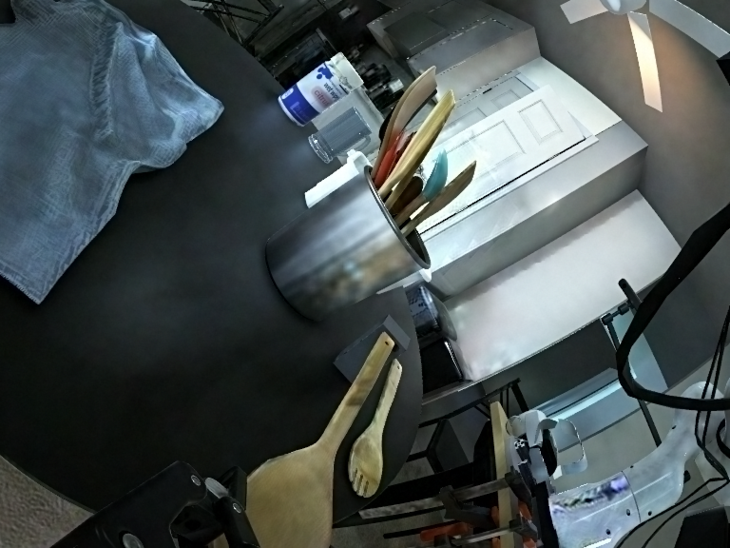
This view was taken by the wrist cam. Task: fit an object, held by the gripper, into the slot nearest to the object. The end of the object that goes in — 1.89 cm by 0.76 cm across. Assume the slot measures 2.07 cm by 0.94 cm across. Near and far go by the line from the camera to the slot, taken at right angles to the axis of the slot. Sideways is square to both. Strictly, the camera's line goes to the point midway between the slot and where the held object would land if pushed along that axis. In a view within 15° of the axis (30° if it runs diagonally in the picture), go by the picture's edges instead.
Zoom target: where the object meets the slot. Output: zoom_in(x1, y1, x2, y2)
zoom_in(340, 280, 440, 380)
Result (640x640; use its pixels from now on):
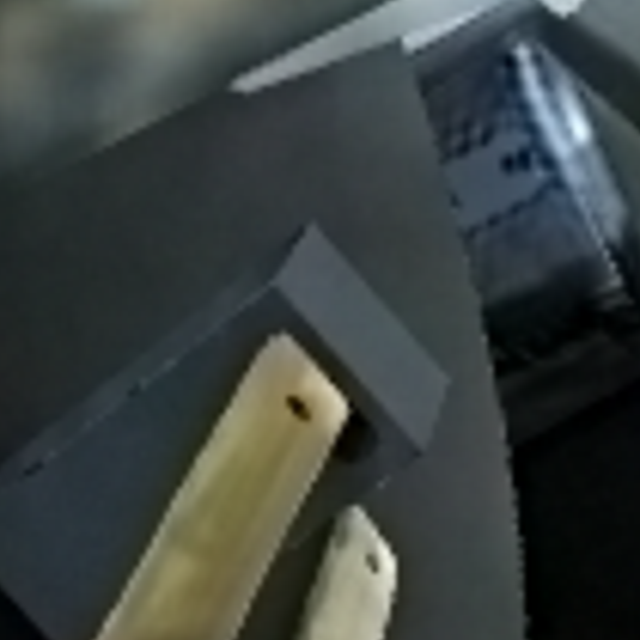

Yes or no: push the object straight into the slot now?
No. Move the object 7 mm right and 11 mm away from the camera. Then push it straight in.
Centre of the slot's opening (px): (331, 416)
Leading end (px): (306, 377)
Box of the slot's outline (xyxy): [284, 368, 379, 463]
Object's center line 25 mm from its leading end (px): (277, 431)
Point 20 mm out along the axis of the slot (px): (311, 460)
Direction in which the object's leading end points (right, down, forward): [0.25, -0.18, 0.95]
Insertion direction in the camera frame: [0.25, -0.19, 0.95]

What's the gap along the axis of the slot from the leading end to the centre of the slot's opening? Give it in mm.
Unclear at this size: roughly 0 to 33 mm. A closer look would help.
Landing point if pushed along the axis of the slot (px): (320, 348)
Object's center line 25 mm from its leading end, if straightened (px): (277, 432)
